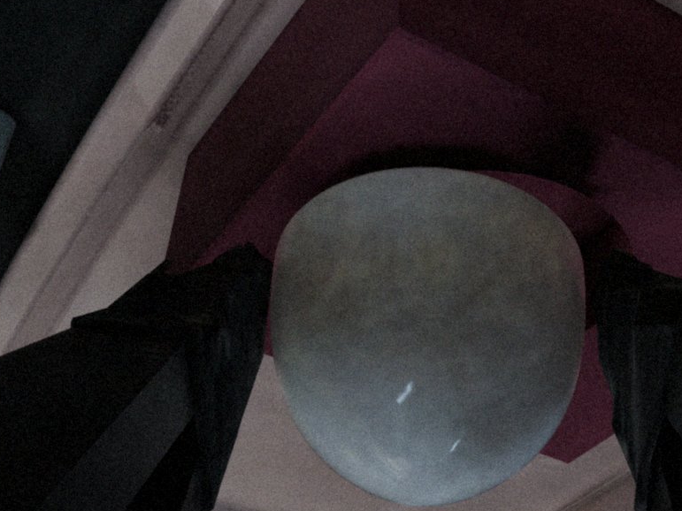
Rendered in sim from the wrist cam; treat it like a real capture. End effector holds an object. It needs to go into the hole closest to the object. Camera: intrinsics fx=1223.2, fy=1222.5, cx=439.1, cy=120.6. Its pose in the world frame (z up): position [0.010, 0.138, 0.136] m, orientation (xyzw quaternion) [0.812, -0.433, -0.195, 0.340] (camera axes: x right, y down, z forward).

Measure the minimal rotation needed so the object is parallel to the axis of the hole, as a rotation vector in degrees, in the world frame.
[1, -2, 0]
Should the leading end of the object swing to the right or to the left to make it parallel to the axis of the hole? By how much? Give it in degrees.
0 deg
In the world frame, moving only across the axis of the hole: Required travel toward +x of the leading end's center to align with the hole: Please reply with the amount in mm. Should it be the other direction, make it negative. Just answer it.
-5
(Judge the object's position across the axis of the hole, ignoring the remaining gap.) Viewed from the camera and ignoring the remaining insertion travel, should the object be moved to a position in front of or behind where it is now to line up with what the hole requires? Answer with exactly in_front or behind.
behind
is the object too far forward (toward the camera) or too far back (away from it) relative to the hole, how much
too far forward, 11 mm
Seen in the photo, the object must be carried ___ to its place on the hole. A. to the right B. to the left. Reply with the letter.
A
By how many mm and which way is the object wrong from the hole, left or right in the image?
7 mm left
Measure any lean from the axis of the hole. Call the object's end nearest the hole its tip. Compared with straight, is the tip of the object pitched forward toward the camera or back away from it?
The tip is pitched back away from the camera.
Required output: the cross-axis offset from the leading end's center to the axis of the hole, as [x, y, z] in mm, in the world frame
[-5.1, -11.8, 0.0]
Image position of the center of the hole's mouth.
(482, 270)
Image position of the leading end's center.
(428, 267)
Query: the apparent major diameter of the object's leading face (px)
306 px
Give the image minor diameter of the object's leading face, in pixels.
197 px
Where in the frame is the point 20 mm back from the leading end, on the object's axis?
(423, 404)
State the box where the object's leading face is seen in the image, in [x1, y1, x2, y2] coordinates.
[276, 160, 581, 357]
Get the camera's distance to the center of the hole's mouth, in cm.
16.8 cm
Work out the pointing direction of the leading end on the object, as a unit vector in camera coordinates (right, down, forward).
[0.02, -0.69, 0.72]
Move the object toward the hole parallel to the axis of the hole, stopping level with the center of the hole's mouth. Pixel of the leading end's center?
(429, 219)
